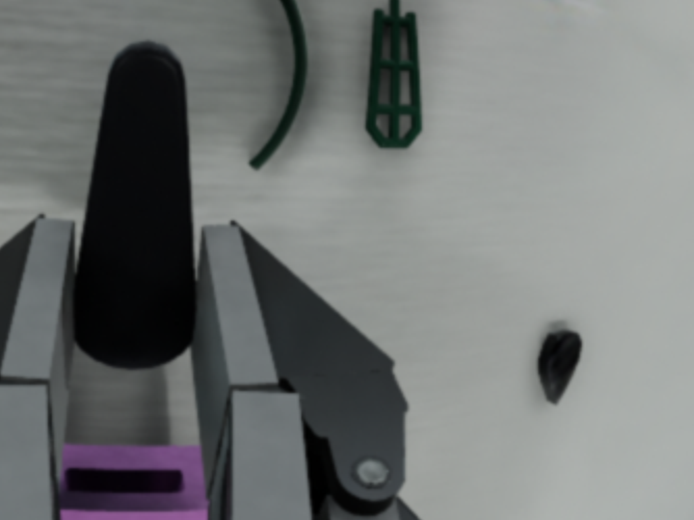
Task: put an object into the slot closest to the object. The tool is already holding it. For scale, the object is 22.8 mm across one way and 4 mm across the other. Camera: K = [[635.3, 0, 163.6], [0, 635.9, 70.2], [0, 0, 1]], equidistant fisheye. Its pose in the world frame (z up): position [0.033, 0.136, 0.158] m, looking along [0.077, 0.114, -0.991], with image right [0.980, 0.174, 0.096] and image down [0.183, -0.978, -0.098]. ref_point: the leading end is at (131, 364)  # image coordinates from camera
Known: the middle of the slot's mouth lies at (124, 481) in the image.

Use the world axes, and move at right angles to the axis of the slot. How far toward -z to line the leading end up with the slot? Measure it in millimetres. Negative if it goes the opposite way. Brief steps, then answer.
Move to the right ≈ 0.3 mm, along [0.99, 0.09, 0.08]
Move further from the camera ≈ -7.9 mm, along [0.03, 0.42, -0.91]
z: 0.3 × 0.08 + -7.9 × -0.91 = 7.2 mm
Answer: -7.2
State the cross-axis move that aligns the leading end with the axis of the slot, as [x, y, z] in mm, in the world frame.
[0.1, -3.3, 7.2]
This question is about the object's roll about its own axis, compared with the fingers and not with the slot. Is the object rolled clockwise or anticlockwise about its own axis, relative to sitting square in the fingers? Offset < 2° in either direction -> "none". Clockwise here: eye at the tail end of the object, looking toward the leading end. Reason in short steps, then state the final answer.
Across its leading end, its midline runs from (103, 363) to (159, 365)
Square in the fingers, that would run from (103, 363) to (159, 364)
So it's rolled about 1° clockwise
Answer: none
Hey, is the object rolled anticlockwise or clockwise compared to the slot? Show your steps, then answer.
Across its leading end, its midline runs from (103, 363) to (159, 365)
Matched to the slot, that would run from (103, 364) to (159, 364)
So it's rolled about 2° clockwise
Answer: Clockwise
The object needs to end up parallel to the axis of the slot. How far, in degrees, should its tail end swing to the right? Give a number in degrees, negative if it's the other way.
1
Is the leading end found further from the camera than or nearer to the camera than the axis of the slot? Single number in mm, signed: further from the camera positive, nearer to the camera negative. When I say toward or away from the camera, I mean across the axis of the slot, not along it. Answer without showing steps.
7.9
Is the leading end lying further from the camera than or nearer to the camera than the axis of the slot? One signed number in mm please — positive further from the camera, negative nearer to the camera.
7.9
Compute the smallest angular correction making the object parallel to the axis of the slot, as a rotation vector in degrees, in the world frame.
[-4, 0, -2]
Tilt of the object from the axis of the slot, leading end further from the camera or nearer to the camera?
Further
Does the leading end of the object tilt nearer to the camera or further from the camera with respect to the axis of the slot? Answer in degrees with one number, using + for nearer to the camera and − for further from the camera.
-4
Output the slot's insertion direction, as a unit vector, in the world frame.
[0.12, -0.90, -0.42]
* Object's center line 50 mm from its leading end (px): (141, 138)
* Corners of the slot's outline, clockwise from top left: (64, 467), (182, 469), (185, 492), (63, 491)
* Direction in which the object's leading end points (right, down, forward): [-0.06, 0.92, 0.39]
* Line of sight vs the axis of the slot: 34°
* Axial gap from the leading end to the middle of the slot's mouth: 29.2 mm
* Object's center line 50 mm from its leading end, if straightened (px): (150, 128)
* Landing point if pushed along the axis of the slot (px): (124, 452)
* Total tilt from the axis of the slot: 4°
